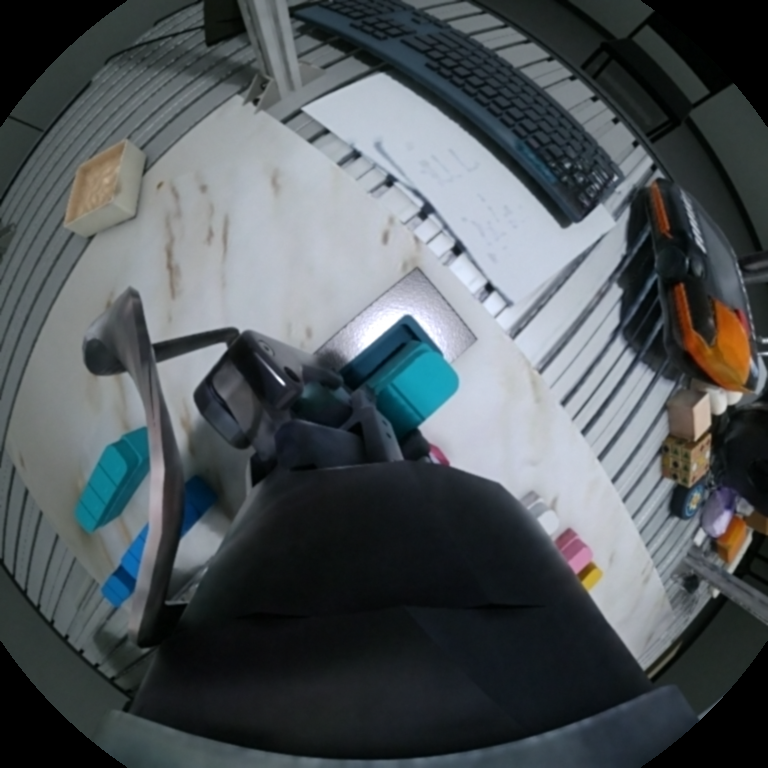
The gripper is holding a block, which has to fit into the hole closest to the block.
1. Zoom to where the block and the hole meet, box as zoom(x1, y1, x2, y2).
zoom(260, 260, 500, 500)
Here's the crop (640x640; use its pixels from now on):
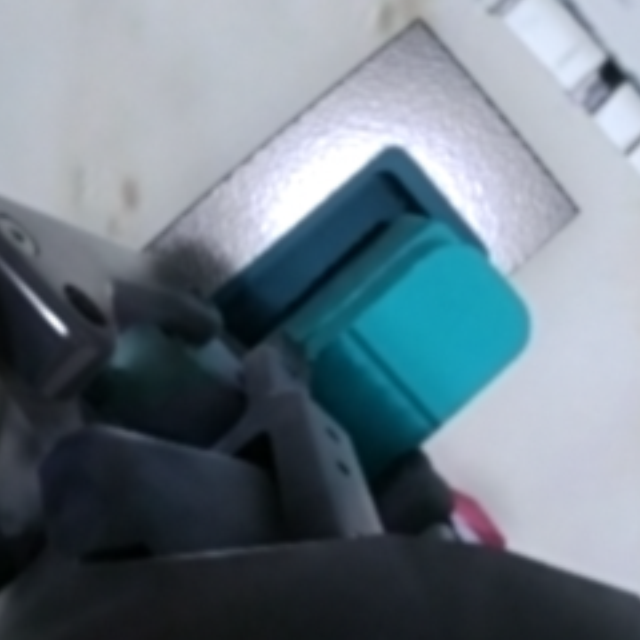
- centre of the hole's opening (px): (334, 295)
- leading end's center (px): (359, 334)
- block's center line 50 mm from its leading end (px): (389, 373)
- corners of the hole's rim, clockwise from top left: (195, 327), (386, 163), (470, 264), (283, 427)
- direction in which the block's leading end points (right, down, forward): [-0.10, -0.16, 0.98]
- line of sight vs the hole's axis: 5°
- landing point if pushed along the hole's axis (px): (357, 333)

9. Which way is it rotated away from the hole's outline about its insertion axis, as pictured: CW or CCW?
CCW

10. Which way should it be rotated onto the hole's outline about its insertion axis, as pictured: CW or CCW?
CW

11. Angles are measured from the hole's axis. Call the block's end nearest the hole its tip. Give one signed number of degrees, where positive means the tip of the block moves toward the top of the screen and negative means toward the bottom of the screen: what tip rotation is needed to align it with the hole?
-4

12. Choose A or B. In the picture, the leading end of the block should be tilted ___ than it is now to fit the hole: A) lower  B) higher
A

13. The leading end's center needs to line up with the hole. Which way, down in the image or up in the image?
up

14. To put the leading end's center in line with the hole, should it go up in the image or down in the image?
up

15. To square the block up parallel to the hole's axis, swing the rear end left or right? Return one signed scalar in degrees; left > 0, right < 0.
1
